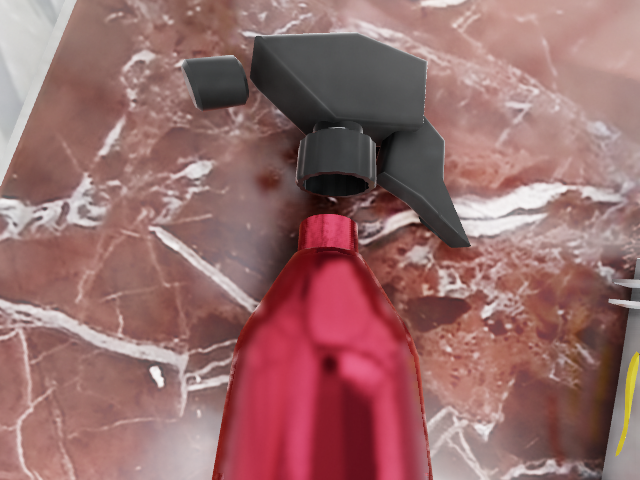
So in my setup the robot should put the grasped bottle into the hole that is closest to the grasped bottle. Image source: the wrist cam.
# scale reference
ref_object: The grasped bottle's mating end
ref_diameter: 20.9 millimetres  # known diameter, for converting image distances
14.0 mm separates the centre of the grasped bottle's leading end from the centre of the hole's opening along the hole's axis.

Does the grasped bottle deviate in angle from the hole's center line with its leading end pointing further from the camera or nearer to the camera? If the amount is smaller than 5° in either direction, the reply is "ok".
Further

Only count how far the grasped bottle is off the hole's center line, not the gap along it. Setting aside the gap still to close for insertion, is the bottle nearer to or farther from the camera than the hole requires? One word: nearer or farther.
farther

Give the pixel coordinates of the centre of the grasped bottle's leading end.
(328, 228)

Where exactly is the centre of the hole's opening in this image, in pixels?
(335, 186)

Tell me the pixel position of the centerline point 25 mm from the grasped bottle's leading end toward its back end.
(326, 298)

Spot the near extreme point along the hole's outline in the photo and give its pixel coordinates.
(336, 173)

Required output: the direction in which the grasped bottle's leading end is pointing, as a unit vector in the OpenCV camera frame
[0.04, -0.91, 0.41]

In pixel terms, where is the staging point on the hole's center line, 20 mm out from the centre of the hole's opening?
(333, 244)

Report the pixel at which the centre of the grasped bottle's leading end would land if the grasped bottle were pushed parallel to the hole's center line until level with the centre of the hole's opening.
(330, 191)

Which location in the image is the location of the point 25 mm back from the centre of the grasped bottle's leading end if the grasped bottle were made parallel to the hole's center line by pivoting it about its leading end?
(325, 299)
